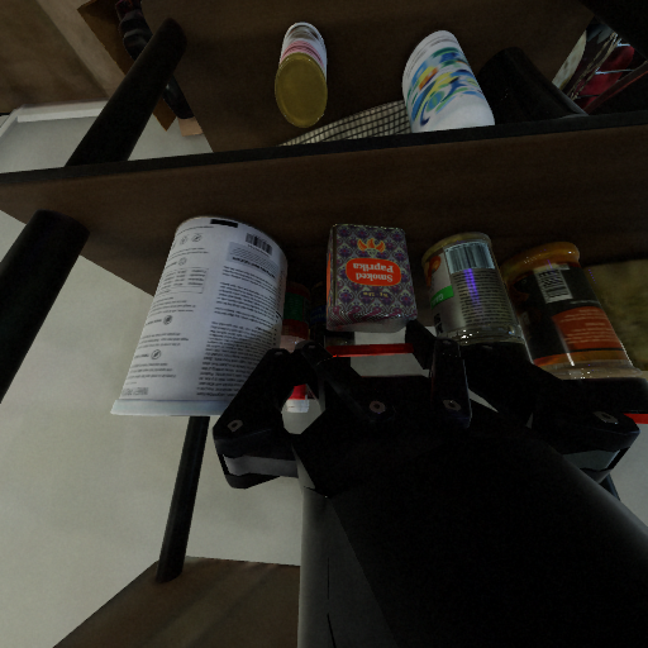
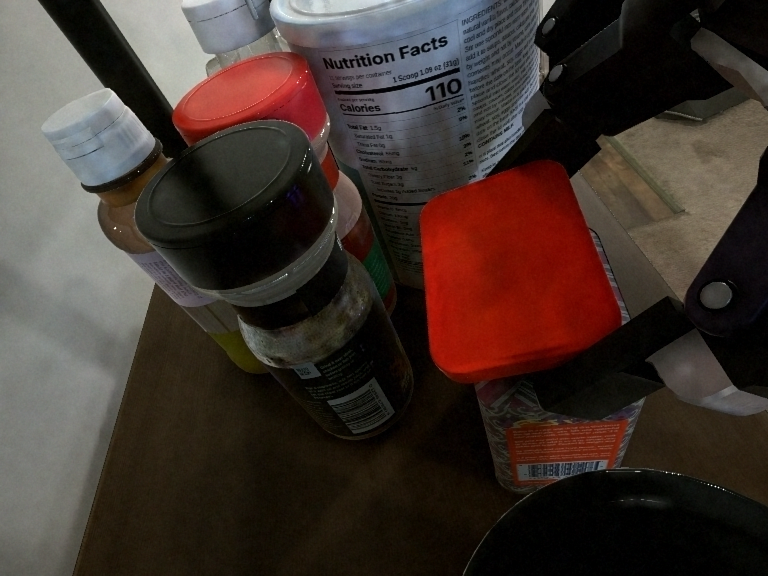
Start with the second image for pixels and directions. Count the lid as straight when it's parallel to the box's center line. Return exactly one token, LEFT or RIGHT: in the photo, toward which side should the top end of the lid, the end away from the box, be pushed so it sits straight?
RIGHT
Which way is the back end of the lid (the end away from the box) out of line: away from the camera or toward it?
Toward it
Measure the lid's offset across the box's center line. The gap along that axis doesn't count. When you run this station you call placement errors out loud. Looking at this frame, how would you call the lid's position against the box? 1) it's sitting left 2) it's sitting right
1
